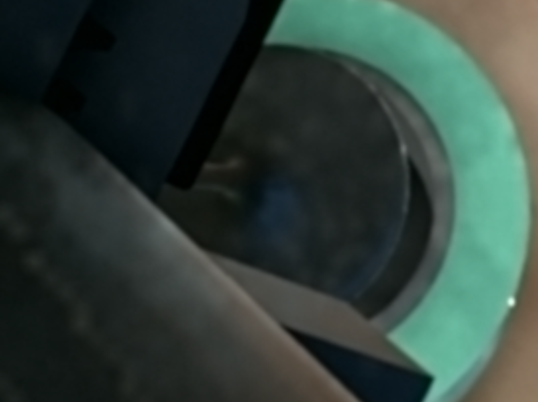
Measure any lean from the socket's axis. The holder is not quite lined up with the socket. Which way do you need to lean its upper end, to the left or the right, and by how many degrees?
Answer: To the right, 11°

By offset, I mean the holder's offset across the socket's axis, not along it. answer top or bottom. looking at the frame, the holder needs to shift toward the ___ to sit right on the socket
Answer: bottom

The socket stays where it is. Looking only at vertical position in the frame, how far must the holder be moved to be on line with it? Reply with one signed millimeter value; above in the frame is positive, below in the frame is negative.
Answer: -0.9 mm

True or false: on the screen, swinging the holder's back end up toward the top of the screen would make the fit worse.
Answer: False

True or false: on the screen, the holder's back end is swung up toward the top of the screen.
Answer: False

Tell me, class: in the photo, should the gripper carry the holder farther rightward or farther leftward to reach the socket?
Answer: It should carry it farther rightward.

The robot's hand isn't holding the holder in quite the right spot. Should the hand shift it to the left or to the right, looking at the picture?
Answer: It should shift it to the right.

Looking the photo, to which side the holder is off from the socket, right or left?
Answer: Left
